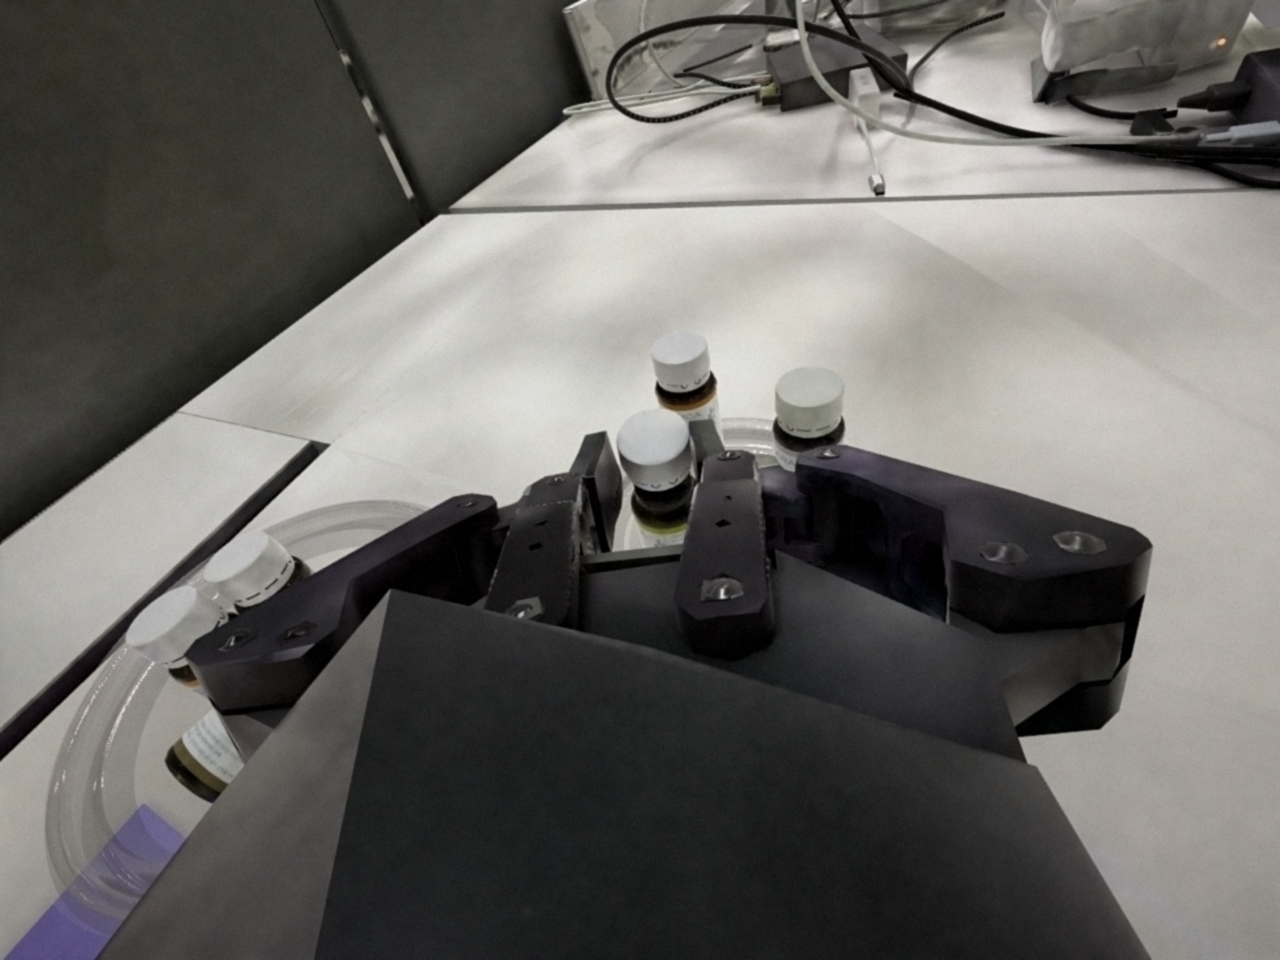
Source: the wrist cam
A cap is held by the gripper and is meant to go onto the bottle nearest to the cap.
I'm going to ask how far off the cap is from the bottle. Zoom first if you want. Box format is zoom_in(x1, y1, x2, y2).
zoom_in(600, 410, 740, 550)
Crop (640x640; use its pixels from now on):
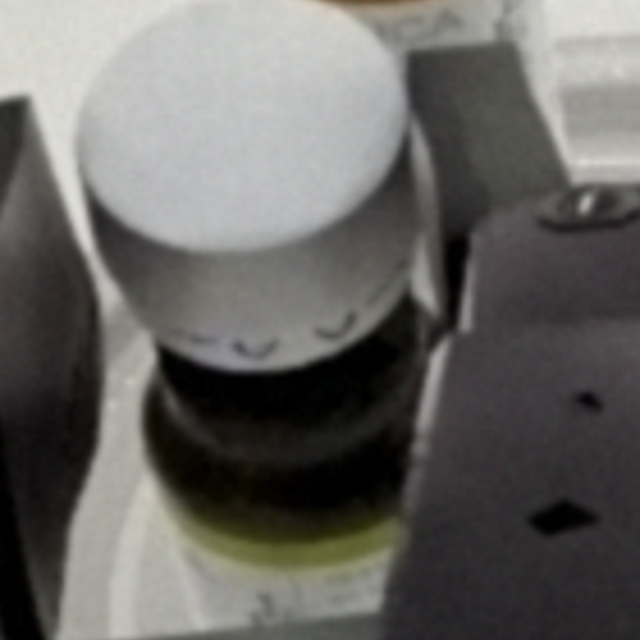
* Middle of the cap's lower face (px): (265, 243)
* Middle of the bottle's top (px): (280, 308)
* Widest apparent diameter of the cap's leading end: 308 px
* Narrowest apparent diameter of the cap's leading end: 245 px
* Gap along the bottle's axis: 6.6 mm
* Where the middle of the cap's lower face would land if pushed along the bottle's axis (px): (282, 310)
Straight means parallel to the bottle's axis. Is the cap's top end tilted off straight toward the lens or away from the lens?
Toward the lens, 9 degrees.
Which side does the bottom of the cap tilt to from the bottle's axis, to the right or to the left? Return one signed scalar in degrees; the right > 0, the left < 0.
-2
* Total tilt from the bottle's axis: 9°
